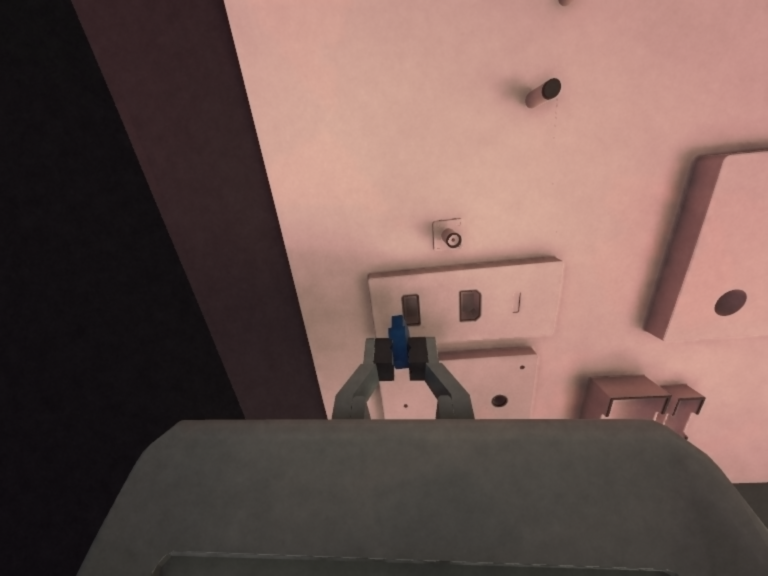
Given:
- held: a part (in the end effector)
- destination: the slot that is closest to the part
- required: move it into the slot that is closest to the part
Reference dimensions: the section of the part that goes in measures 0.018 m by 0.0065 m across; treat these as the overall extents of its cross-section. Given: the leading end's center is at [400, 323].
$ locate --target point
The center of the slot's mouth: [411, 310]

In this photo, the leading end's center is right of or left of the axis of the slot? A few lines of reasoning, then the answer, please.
Leading end at [400, 323], slot at [411, 310]
Gap along the axis ≈ 14.8 mm
Pushed straight in, it lands at [400, 312]
Its miss has a component of 11.4 px left
Scale that way ≈ 1.56 px/mm
Offset = 11.4 / 1.56 = 7.3 mm
So: Left
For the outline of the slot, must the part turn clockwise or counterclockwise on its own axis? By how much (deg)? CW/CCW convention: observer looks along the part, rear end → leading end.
Clockwise, 10 degrees
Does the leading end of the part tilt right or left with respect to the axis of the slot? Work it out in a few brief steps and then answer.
Leading end at [400, 323]
20 mm back along its center line: [401, 354]
If it were straight, that would be at [401, 343]
The difference has a component of 1.5 px left
At about 1.88 px/mm, that's 1.5 / 1.88 = 0.8 mm
Its rear end leans asin(0.8 / 20) = 2° that way, so its leading end points right
So: Right
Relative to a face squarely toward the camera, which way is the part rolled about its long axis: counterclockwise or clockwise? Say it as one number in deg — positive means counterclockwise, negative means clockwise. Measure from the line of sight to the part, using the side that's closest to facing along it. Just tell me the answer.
13
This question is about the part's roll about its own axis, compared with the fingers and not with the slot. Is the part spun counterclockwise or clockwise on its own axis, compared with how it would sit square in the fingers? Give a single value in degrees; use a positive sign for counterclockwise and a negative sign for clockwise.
12
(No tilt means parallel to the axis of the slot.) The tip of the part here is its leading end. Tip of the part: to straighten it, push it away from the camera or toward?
Away
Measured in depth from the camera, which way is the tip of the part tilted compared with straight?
Toward the camera
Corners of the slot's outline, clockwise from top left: [403, 297], [417, 295], [419, 323], [406, 324]
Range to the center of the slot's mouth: 17.2 cm
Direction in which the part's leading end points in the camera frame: [0.02, -0.75, 0.66]
